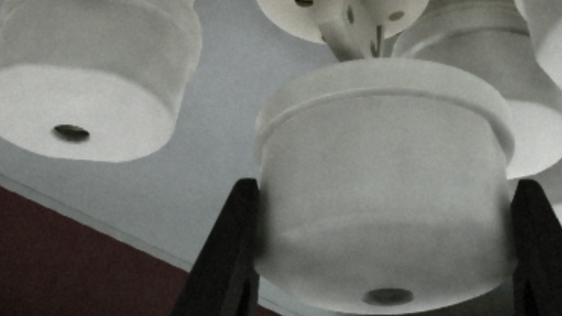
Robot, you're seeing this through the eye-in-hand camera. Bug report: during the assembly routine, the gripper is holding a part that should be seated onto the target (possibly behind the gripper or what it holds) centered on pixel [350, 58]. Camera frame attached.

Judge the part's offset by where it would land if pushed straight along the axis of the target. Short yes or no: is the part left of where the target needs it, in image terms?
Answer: No
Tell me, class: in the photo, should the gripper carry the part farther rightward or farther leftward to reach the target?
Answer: It should carry it farther leftward.
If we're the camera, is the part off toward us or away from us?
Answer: toward us
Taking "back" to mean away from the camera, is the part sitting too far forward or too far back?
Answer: too far forward
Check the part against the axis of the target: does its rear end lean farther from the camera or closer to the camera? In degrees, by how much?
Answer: farther, 1°
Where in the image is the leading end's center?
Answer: (384, 130)
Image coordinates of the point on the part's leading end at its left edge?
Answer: (257, 131)
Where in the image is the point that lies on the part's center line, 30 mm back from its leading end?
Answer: (388, 289)
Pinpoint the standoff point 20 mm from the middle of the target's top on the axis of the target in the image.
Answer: (347, 140)
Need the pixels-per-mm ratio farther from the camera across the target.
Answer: 2.7
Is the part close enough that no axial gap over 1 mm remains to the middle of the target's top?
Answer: no
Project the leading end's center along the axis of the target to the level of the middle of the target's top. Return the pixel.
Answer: (383, 55)
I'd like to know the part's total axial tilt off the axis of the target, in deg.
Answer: 1°
